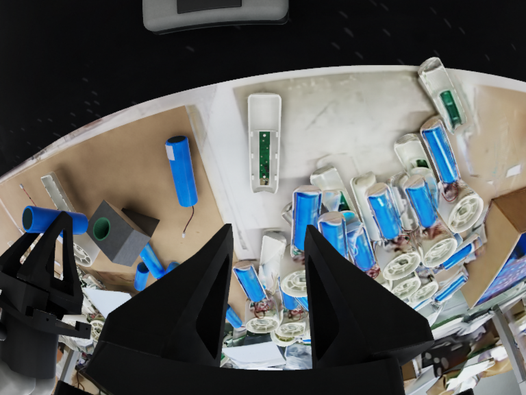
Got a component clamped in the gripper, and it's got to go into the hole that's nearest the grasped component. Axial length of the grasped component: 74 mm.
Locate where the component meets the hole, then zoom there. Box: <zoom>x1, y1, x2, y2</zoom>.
<zoom>20, 170, 140, 290</zoom>
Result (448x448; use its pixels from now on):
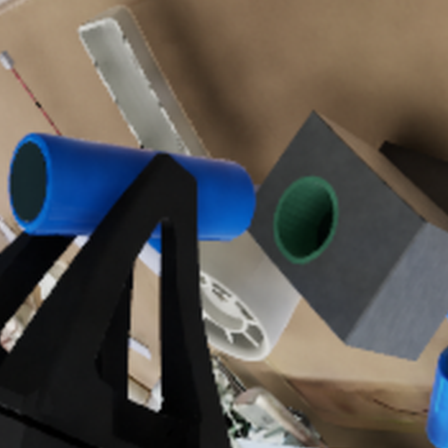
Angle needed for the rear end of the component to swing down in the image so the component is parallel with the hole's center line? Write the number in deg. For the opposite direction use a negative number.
-13.0
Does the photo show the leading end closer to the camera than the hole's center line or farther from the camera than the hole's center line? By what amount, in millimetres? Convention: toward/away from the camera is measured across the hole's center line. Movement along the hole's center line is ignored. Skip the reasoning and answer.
Farther, 7 mm
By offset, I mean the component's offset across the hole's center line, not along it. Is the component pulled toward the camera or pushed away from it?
pushed
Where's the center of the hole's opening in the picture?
x=304, y=219
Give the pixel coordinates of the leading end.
x=231, y=201
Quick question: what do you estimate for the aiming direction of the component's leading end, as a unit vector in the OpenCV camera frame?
[0.02, 0.14, 0.99]
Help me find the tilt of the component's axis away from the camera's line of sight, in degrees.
45.0°
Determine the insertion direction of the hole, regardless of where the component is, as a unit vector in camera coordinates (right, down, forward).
[0.02, 0.36, 0.93]
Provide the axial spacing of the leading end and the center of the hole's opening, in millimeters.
27 mm
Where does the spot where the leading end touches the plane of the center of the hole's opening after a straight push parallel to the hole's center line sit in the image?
x=286, y=225
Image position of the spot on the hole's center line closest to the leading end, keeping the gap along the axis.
x=250, y=194
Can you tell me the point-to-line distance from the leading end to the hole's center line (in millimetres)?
8 mm
